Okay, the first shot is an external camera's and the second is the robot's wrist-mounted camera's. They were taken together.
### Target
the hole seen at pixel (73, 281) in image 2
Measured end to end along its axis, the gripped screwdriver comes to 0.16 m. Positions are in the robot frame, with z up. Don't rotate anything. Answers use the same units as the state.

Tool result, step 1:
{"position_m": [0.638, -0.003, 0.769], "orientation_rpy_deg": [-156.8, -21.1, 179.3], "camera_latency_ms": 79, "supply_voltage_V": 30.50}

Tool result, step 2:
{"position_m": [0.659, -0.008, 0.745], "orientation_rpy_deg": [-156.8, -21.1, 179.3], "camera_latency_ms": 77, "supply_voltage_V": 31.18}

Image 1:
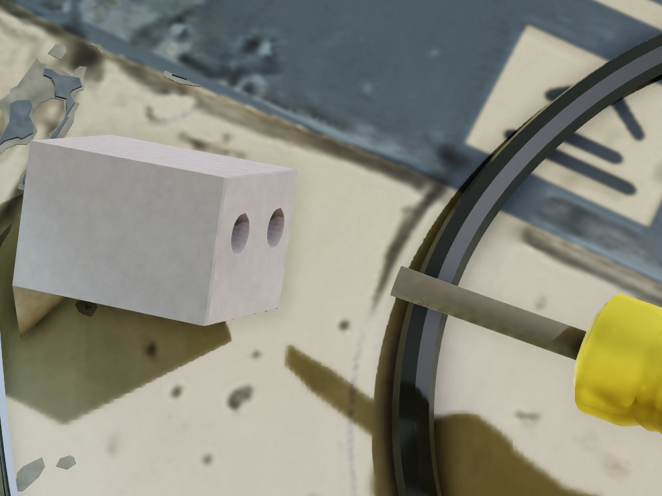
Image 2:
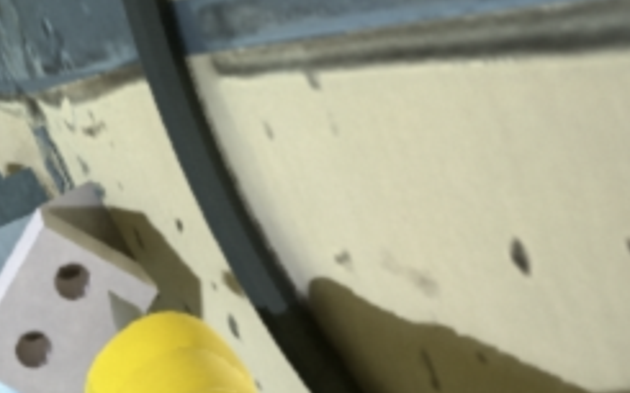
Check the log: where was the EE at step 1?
[0.638, -0.003, 0.769]
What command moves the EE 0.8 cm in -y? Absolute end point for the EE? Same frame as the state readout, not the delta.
[0.659, -0.016, 0.745]
